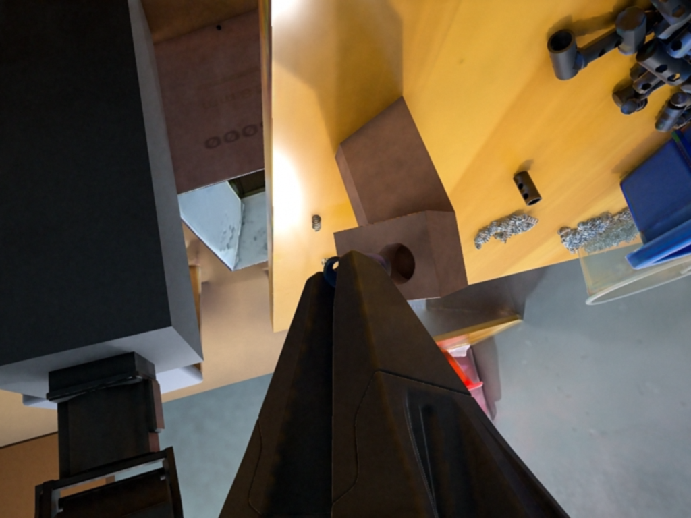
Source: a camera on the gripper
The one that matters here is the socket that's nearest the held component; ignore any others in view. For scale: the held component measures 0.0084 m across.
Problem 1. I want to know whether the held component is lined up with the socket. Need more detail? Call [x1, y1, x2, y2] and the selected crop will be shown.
[300, 180, 440, 320]
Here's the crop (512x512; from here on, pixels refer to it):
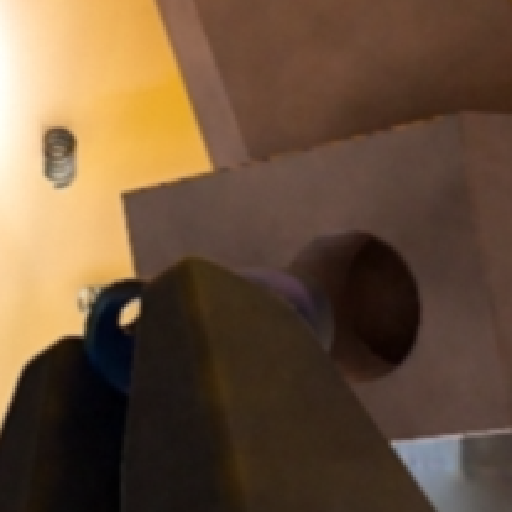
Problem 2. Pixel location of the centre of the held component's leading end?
(289, 322)
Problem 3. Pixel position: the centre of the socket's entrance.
(349, 307)
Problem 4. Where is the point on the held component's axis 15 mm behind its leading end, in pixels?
(161, 340)
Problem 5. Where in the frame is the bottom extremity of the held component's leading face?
(299, 378)
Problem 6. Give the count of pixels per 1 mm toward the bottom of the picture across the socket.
13.2
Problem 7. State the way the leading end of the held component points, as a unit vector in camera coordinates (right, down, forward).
[0.63, -0.06, 0.77]
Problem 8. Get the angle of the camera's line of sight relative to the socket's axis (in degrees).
28 degrees
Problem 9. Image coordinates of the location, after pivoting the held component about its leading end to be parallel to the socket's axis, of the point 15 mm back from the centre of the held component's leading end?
(177, 343)
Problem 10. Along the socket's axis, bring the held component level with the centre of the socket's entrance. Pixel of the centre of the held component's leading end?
(320, 316)
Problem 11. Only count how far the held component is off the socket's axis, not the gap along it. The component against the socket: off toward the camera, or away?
away
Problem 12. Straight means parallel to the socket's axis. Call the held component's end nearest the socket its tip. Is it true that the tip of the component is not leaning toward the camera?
No
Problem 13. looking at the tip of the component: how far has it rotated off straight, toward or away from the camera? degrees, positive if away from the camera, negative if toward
-5°
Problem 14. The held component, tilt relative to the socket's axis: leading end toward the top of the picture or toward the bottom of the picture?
Down
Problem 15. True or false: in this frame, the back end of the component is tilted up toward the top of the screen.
True
